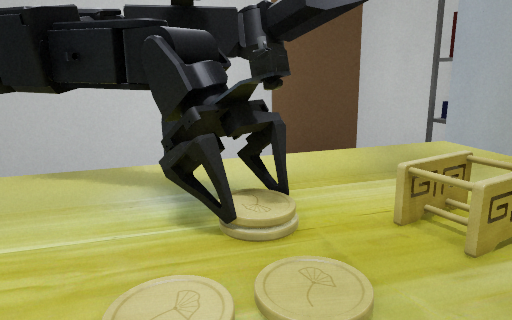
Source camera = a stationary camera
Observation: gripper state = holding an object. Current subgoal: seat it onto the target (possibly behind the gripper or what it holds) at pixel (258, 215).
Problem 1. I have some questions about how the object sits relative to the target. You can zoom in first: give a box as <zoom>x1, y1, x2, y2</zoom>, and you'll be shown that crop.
<zoom>210, 140, 340, 270</zoom>
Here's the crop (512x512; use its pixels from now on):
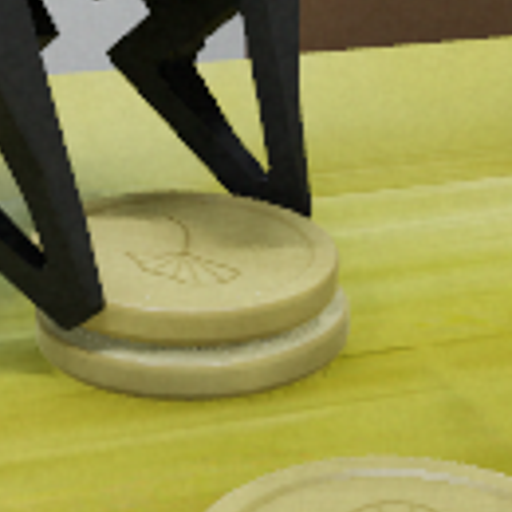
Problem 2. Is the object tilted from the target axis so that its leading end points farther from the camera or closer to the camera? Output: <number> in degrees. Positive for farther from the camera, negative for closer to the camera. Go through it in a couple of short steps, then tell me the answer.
If it were straight, the object would be seen about 68° from end-on
It's seen about 66° from end-on
Its rear end leans 68 - 66 = 2° closer to the camera, so its leading end points farther from the camera
Final answer: 2
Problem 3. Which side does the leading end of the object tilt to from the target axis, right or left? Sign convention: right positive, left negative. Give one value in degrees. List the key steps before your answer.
Leading end at x=182, y=278
10 mm back along its center line: x=183, y=241
If it were straight, that would be at x=181, y=240
The difference has a component of 2.0 px right
At about 4.03 px/mm, that's 2.0 / 4.03 = 0.5 mm
Its rear end leans asin(0.5 / 10) = 3° that way, so its leading end points left
Final answer: -3
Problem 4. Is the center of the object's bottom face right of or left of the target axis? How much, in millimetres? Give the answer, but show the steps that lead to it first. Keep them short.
Leading end at x=182, y=278, target at x=192, y=297
Gap along the axis ≈ 3.1 mm
Pushed straight on, it lands at x=182, y=290
Its miss has a component of 9.0 px left
Scale that way ≈ 4.02 px/mm
Offset = 9.0 / 4.02 = 2.2 mm
Final answer: left, 2.2 mm
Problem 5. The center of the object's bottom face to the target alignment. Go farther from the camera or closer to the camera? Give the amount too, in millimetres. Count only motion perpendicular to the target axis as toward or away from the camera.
Hard to tell from this view: probably between 10.0 mm closer and 1.0 mm farther. A closer look or another angle would help.
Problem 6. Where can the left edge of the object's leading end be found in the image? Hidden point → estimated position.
x=28, y=274
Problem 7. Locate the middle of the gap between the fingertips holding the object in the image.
x=198, y=270
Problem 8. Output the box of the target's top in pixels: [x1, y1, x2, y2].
[35, 243, 347, 365]
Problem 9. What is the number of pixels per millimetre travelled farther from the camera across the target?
1.6
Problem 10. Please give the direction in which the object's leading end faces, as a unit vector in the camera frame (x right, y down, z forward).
[-0.03, 0.96, 0.28]
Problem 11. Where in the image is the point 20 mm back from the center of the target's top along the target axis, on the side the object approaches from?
x=190, y=221
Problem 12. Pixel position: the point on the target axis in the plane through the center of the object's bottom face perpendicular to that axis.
x=191, y=286
